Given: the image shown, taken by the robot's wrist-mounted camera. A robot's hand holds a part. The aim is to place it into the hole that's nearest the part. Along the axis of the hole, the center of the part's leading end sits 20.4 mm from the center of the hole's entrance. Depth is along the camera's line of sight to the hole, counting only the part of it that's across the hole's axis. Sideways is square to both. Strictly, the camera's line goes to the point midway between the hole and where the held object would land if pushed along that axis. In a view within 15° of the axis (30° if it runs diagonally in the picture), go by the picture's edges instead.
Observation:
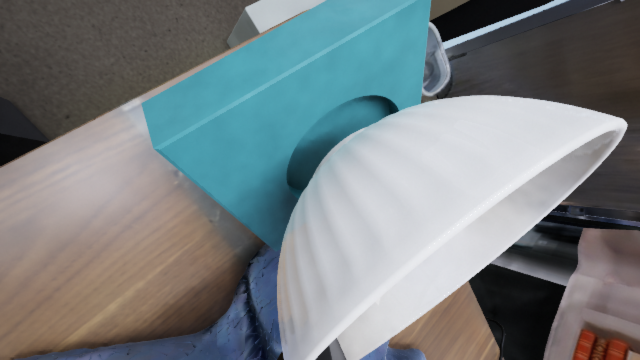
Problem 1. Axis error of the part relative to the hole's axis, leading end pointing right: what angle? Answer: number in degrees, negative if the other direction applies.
-1
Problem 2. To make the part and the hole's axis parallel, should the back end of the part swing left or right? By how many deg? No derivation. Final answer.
1° left
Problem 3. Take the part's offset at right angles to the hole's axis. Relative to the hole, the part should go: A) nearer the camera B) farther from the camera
B
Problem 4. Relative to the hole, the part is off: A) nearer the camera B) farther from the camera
A
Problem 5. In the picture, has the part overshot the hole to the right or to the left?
It has overshot to the left.
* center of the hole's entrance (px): (347, 155)
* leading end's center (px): (356, 171)
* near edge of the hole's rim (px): (317, 120)
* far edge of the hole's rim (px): (367, 179)
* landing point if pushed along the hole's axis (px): (336, 147)
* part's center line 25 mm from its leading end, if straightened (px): (387, 205)
